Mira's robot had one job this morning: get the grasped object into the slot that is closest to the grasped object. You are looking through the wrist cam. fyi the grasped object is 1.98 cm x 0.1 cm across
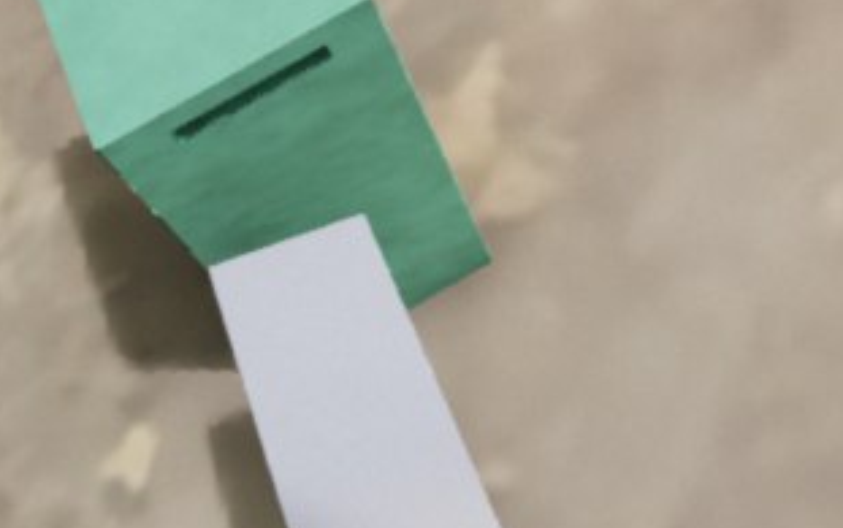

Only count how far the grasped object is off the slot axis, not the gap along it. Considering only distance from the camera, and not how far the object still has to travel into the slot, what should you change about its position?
Move it closer to the camera
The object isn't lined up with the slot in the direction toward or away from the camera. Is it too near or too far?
Too far
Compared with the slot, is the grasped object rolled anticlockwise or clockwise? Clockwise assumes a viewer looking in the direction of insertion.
clockwise
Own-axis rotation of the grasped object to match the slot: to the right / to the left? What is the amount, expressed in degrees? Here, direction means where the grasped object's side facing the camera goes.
left, 13°
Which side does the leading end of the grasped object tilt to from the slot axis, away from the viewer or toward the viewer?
away
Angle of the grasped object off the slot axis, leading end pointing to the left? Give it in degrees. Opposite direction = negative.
-4
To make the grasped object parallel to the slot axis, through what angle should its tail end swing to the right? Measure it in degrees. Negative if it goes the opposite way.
+4
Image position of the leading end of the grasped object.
(287, 242)
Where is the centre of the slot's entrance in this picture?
(251, 94)
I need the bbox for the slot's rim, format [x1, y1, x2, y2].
[168, 44, 333, 144]
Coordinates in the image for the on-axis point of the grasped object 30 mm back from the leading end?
(371, 470)
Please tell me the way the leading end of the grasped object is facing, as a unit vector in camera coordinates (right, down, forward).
[-0.34, -0.68, 0.65]
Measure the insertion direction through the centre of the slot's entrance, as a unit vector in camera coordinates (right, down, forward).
[-0.41, -0.66, 0.62]
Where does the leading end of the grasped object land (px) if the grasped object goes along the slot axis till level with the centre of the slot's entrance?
(245, 155)
